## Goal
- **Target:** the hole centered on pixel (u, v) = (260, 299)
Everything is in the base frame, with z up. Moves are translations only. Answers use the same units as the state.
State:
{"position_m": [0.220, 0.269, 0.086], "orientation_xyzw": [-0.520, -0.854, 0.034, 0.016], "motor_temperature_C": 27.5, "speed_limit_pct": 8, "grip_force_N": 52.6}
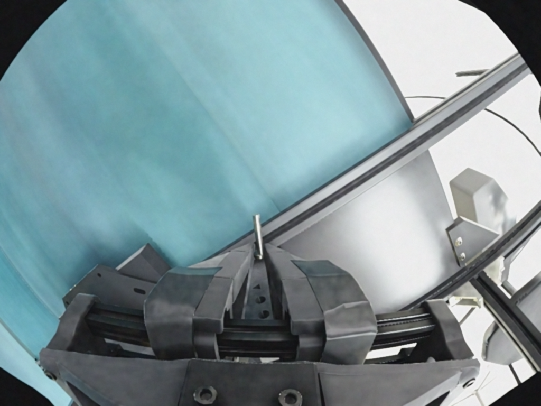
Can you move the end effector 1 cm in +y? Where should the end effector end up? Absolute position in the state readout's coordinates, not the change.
[0.220, 0.279, 0.086]
